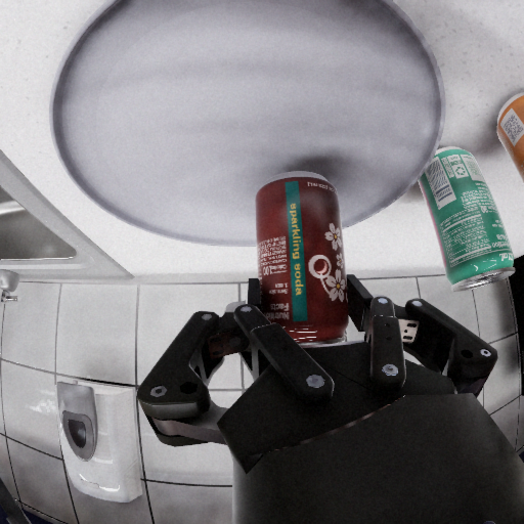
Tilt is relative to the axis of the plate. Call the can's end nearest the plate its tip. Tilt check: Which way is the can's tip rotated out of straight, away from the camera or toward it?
The tip is rotated 10° toward the camera.

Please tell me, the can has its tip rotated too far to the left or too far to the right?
Too far to the right.

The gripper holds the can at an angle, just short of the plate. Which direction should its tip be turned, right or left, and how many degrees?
Left, 2 degrees

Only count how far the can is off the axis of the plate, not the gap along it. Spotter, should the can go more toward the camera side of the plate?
Yes

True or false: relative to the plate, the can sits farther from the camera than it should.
True

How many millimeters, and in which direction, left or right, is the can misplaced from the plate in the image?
30.9 mm, right

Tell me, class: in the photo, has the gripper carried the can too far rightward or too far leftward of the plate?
It has carried it too far rightward.

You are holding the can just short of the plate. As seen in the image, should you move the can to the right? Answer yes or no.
No
